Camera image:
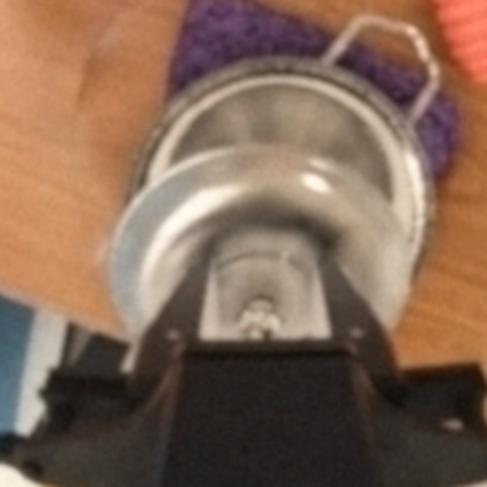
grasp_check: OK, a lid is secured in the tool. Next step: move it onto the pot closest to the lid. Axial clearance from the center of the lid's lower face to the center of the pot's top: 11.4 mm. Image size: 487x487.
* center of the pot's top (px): (279, 220)
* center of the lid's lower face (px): (259, 286)
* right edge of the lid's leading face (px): (410, 275)
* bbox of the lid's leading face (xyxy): [110, 142, 409, 391]
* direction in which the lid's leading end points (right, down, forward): [0.01, -0.40, 0.91]
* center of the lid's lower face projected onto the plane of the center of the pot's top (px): (259, 273)

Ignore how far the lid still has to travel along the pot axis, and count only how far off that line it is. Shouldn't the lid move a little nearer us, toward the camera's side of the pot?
Yes

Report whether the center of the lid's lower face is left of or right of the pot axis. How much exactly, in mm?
8 mm left

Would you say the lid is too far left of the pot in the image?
Yes

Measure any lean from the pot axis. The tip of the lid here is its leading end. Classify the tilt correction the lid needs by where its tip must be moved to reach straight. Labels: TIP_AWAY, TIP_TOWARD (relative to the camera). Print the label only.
TIP_AWAY

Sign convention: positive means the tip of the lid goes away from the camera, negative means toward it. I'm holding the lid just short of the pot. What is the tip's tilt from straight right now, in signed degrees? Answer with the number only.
-14
